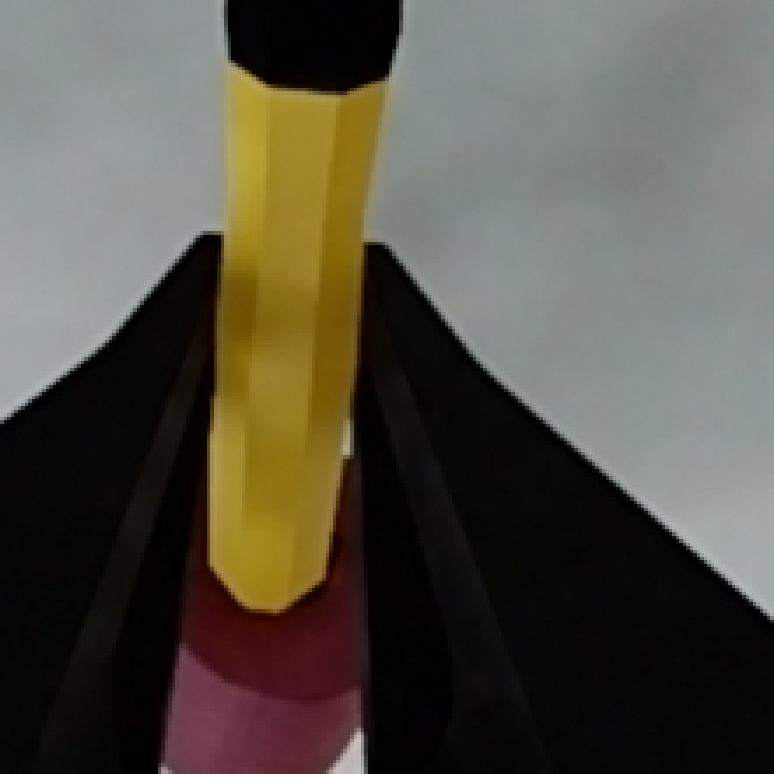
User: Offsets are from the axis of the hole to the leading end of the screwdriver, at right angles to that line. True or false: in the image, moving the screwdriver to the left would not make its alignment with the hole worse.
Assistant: False

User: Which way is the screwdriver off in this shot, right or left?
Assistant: It's off to the left.

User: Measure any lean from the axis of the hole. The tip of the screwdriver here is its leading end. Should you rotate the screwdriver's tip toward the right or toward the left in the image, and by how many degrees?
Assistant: Toward the left, 7.8°

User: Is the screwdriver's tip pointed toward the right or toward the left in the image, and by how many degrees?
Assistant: Toward the right, 7.8°

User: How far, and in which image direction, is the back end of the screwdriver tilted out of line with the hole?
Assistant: 7.8° to the left

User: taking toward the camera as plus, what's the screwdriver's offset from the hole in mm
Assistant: +7.7 mm
